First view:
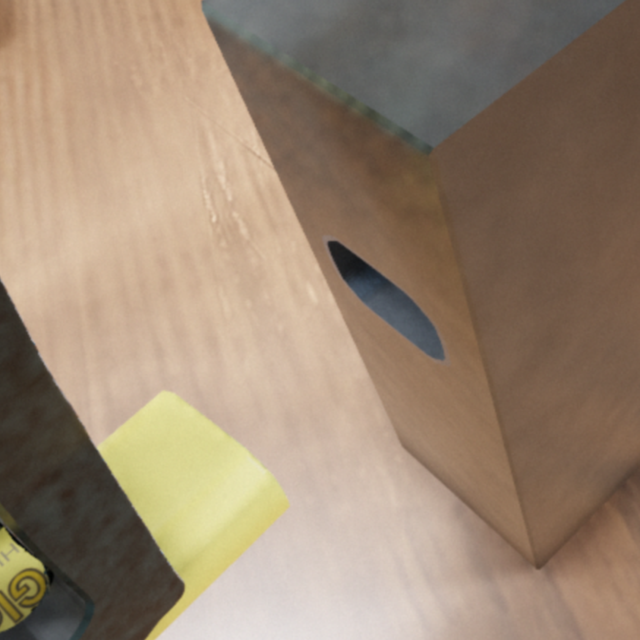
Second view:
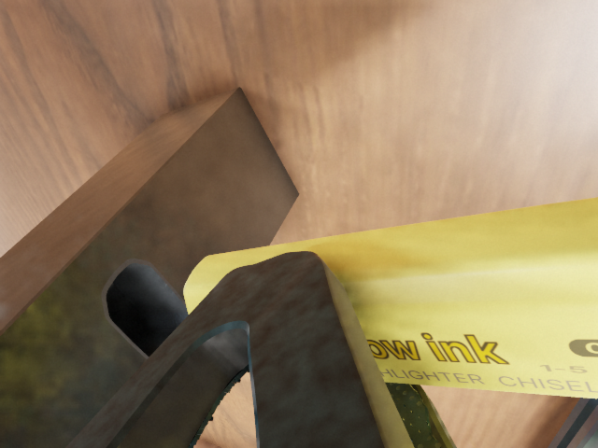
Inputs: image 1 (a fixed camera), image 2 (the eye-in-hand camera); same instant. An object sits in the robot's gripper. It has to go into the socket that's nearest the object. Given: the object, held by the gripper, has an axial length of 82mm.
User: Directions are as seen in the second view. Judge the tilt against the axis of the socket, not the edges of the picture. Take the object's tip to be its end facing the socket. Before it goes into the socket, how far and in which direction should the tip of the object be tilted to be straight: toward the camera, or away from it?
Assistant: 8.2° toward the camera
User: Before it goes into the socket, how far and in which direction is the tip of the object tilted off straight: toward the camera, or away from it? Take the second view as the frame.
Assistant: 8.2° away from the camera
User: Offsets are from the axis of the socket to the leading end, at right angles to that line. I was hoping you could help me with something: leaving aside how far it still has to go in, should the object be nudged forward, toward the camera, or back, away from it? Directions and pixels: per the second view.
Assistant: back
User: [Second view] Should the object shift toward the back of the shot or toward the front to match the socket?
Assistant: Toward the back
